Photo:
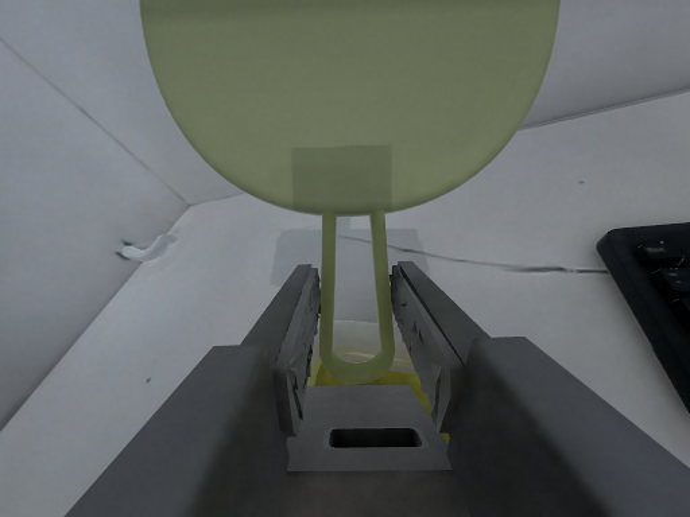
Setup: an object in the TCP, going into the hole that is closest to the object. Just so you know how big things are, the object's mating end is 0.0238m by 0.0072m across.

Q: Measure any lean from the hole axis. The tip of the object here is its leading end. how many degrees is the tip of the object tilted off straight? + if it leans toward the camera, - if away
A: -13.7°

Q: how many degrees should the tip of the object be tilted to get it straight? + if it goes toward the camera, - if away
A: +13.7°

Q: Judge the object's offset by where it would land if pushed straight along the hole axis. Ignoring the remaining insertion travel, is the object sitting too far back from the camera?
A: Yes.

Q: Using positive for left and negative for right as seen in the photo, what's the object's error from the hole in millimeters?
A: +4.3 mm
